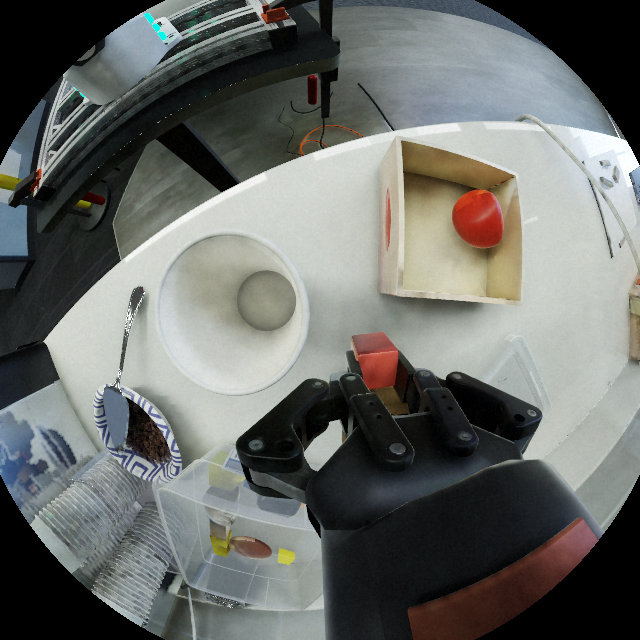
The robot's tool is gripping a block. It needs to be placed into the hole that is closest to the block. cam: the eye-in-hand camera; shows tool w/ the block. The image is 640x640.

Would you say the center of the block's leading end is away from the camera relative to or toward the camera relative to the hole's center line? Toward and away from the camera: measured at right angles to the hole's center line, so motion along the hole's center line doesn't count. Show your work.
Leading end at (372, 377), hole at (404, 398)
Gap along the axis ≈ 11.4 mm
Pushed straight in, it lands at (370, 391)
Its miss has a component of 3.3 px away from the camera
Scale that way ≈ 0.59 px/mm
Offset = 3.3 / 0.59 = 5.6 mm
Final answer: away

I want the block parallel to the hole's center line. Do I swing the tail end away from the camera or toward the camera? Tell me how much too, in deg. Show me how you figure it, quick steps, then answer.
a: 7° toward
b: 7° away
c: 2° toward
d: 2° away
If it were straight, the block would be seen about 68° from end-on
It's seen about 61° from end-on
Its tail end leans 68 - 61 = 7° toward the camera, so its leading end points away from the camera
Final answer: b

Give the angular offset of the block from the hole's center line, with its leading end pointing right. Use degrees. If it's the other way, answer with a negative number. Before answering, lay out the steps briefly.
Leading end at (372, 377)
20 mm back along its center line: (372, 351)
If it were straight, that would be at (374, 350)
The difference has a component of 1.3 px left
At about 1.43 px/mm, that's 1.3 / 1.43 = 0.9 mm
Its tail end leans asin(0.9 / 20) = 3° that way, so its leading end points right
Final answer: 3

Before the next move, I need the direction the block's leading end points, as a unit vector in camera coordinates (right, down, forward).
[0.06, 0.96, 0.27]

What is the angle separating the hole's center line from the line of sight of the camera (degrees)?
64

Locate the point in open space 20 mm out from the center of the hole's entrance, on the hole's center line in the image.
(408, 371)

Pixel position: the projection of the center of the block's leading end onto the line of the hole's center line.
(406, 383)
